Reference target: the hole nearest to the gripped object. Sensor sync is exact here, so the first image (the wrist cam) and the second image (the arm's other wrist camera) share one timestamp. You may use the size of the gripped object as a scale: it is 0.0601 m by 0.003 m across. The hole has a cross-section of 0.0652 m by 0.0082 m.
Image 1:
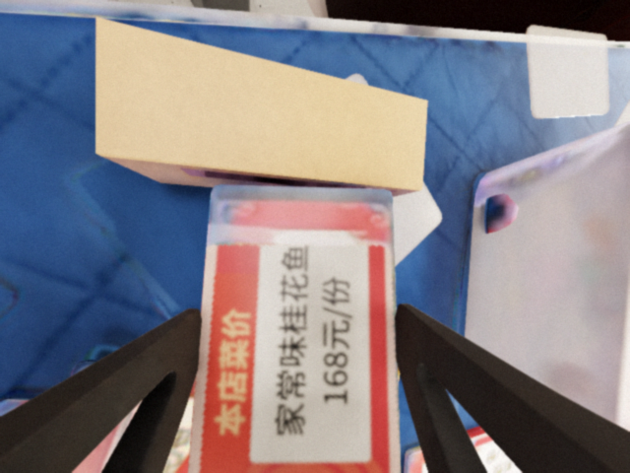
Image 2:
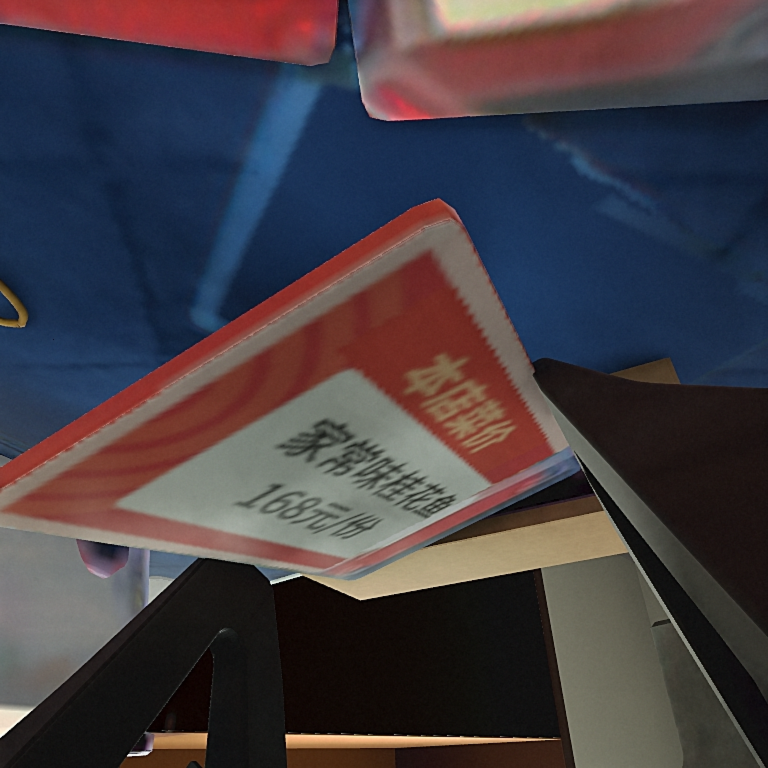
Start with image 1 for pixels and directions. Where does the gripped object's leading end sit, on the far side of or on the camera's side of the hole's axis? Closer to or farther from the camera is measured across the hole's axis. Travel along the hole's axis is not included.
Camera's side

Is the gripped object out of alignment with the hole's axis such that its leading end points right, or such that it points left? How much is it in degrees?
Left, 0.7°

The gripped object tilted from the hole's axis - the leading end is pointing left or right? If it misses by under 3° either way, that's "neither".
neither

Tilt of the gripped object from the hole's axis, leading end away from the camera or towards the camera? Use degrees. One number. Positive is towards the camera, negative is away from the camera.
-8.9

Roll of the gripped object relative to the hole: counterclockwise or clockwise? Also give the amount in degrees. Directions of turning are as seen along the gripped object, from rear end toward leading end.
Counterclockwise, 13.8°

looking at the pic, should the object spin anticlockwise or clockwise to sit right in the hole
clockwise

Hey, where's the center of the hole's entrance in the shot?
(302, 183)

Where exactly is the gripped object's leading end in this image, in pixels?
(303, 188)

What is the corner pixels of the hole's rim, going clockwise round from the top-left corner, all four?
(198, 170), (387, 190), (375, 193), (205, 176)

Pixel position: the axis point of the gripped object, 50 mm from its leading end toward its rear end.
(299, 344)

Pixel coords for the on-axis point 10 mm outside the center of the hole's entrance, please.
(301, 211)

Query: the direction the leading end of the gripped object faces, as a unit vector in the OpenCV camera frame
[0.02, -0.99, 0.12]

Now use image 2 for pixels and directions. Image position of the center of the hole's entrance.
(459, 505)

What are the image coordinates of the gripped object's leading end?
(460, 522)

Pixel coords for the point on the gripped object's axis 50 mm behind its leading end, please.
(367, 473)

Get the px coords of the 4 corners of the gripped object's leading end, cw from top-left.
(352, 568), (574, 459), (581, 471), (356, 580)

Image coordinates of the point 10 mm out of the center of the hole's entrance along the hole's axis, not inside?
(444, 490)

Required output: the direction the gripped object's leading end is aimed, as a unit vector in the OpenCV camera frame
[0.41, 0.36, 0.84]

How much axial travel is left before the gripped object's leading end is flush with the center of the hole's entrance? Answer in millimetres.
2.5 mm

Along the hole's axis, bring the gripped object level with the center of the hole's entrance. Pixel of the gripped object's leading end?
(464, 525)

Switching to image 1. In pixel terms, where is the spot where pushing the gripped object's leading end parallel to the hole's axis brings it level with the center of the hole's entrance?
(303, 180)
